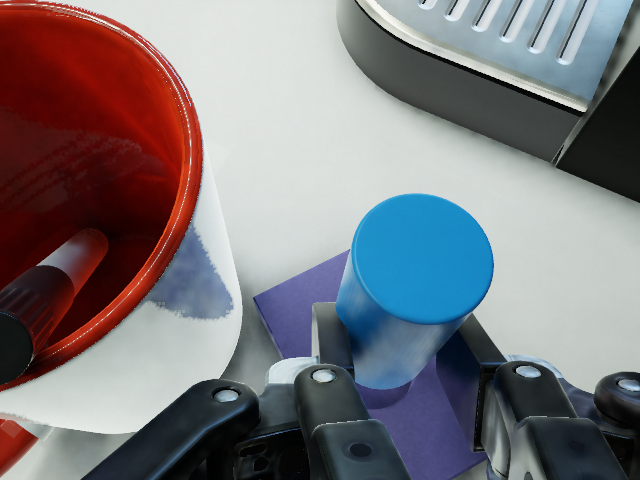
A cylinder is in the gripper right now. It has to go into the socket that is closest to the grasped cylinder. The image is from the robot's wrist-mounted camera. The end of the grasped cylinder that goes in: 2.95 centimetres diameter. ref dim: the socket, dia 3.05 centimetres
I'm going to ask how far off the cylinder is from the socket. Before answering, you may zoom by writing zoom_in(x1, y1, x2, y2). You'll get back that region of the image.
zoom_in(210, 200, 490, 480)
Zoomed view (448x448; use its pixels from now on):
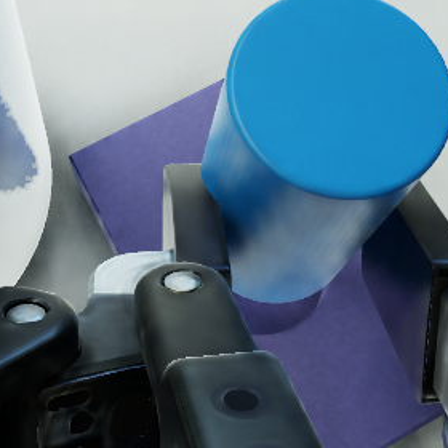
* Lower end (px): [270, 222]
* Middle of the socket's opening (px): [257, 258]
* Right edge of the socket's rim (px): [332, 258]
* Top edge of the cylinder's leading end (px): [266, 145]
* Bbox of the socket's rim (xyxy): [182, 185, 332, 334]
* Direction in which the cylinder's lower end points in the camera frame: [-0.07, 0.43, 0.90]
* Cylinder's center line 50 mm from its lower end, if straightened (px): [304, 130]
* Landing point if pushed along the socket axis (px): [259, 252]
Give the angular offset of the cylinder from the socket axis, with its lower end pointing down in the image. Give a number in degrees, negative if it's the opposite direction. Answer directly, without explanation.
3
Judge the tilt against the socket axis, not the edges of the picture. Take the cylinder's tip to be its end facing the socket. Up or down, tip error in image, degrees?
Down 3°
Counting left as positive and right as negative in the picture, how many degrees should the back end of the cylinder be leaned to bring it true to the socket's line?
3°
